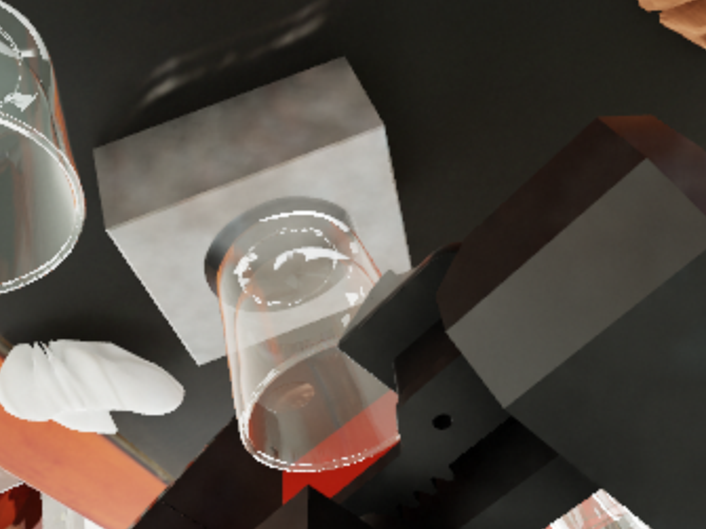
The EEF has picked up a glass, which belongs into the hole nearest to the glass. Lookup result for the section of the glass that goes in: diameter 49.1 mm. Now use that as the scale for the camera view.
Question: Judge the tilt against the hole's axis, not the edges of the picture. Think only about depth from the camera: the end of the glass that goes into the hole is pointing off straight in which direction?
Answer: Away from the camera
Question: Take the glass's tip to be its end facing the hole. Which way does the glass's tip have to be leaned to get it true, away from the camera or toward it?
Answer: Toward
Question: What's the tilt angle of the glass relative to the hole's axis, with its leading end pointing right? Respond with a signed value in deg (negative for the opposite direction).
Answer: -1
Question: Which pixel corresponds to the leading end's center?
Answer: (287, 266)
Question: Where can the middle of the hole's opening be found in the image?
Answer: (283, 258)
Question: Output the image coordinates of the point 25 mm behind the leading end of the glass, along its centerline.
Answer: (309, 321)
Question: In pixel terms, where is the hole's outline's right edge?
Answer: (358, 231)
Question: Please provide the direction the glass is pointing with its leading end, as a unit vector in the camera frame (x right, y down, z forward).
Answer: [-0.31, -0.67, 0.67]
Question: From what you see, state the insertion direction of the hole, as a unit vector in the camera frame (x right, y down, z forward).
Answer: [-0.30, -0.73, 0.61]
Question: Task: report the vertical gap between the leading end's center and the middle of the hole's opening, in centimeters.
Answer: 0.4 cm
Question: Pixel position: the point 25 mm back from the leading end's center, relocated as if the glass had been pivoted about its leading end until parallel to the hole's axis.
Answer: (309, 326)
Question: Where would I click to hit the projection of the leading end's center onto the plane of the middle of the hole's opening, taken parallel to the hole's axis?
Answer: (284, 257)
